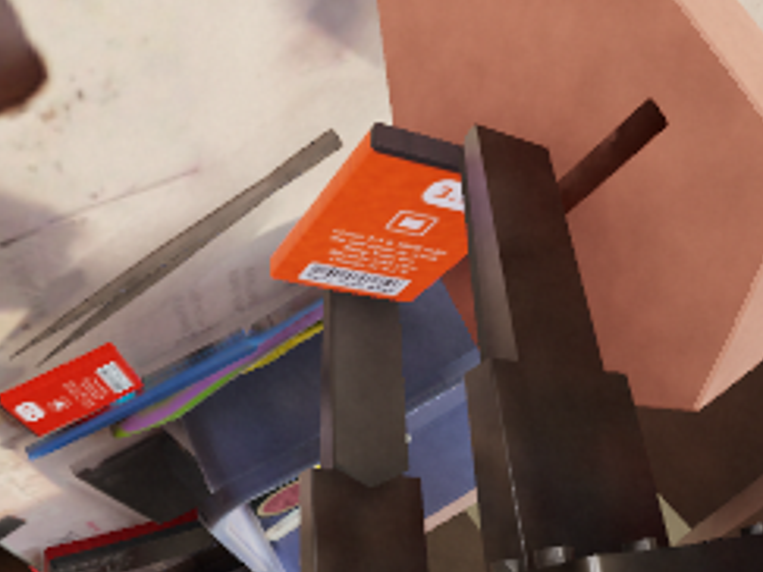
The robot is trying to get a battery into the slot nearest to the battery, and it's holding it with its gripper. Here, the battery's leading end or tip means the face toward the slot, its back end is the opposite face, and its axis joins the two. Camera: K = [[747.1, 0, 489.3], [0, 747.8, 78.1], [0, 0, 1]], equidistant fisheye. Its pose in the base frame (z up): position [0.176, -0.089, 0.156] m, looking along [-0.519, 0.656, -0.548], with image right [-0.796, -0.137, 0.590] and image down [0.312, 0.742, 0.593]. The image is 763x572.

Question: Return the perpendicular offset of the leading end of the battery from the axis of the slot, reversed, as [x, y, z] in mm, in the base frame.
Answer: [-8.8, -20.0, 10.1]
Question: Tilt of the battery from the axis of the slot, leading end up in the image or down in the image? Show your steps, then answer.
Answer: Leading end at (468, 242)
30 mm back along its center line: (333, 213)
If it were straight, that would be at (351, 265)
The difference has a component of 54.5 px up in the image
At about 5.44 px/mm, that's 54.5 / 5.44 = 10.0 mm
Its back end leans asin(10.0 / 30) = 19° that way, so its leading end points down in the image
So: Down
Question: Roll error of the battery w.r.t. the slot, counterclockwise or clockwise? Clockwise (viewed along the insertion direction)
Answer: Clockwise
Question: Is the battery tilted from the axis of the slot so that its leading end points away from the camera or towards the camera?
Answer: Towards
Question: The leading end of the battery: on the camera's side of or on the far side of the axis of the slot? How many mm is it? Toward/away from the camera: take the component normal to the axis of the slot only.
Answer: Far side, 23.4 mm
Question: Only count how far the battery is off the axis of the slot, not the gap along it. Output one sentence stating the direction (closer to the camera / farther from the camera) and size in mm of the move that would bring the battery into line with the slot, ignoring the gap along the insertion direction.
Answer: Move it 23.4 mm closer to the camera.
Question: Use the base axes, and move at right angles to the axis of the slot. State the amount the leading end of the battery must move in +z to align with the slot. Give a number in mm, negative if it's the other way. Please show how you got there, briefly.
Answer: Move down in the image ≈ -5.5 mm, along [0.25, 0.56, 0.79]
Move away from the camera ≈ -23.4 mm, along [0.32, 0.72, -0.61]
z: -5.5 × 0.79 + -23.4 × -0.61 = 9.9 mm
So: 9.9
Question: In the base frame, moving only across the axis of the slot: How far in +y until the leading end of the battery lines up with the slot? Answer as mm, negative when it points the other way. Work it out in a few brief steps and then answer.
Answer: Move down in the image ≈ -5.5 mm, along [0.25, 0.56, 0.79]
Move away from the camera ≈ -23.4 mm, along [0.32, 0.72, -0.61]
y: -5.5 × 0.56 + -23.4 × 0.72 = -19.9 mm
So: -19.9
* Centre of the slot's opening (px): (565, 195)
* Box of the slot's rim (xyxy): [478, 95, 670, 276]
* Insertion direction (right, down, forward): [0.67, 0.01, 0.74]
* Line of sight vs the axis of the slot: 37 degrees
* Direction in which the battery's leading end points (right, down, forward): [0.83, 0.28, 0.49]
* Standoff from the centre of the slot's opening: 4.6 mm
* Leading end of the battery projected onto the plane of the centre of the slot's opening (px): (483, 239)
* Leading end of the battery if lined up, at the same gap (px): (550, 197)
